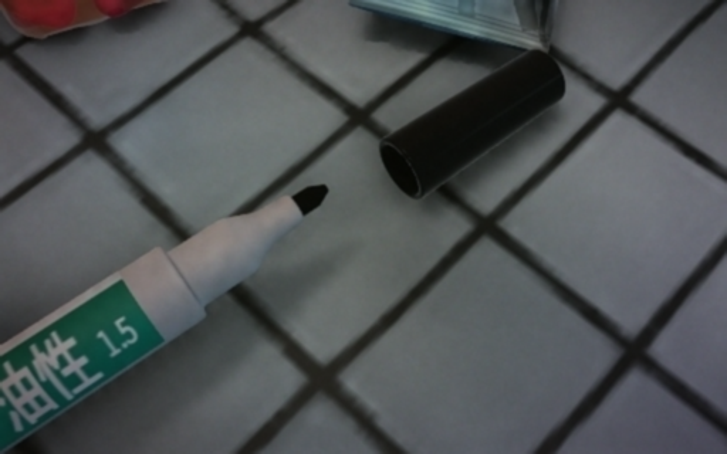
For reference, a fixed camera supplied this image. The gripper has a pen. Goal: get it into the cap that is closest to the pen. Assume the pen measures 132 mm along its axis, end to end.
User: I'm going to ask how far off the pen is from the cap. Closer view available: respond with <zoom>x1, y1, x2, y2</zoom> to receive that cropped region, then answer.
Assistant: <zoom>170, 50, 440, 320</zoom>
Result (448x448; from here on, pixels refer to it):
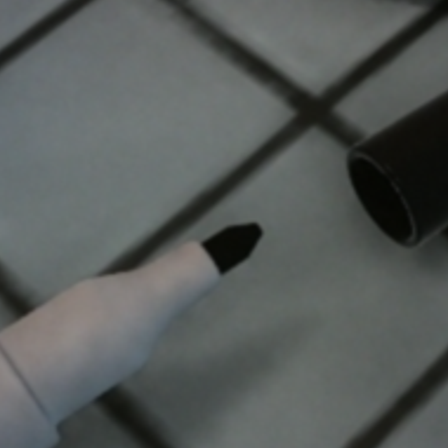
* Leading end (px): (259, 228)
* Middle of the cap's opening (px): (380, 199)
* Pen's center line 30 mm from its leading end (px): (32, 375)
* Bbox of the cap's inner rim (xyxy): [351, 158, 410, 239]
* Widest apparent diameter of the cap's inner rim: 95 px
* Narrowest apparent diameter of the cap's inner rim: 34 px
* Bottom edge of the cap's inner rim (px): (406, 239)
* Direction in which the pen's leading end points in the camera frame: [0.80, -0.54, 0.25]
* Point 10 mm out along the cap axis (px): (316, 241)
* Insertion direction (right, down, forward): [0.80, -0.54, 0.27]

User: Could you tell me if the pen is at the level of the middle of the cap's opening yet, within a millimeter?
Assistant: No
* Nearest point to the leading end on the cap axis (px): (266, 274)
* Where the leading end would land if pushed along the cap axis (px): (380, 150)

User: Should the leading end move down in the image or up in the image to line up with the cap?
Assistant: Down

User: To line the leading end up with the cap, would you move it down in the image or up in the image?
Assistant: Down

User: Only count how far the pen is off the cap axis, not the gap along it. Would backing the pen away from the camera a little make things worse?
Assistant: No

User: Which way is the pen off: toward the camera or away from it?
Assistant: Toward the camera, 8.8 mm.
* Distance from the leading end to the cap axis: 10.2 mm
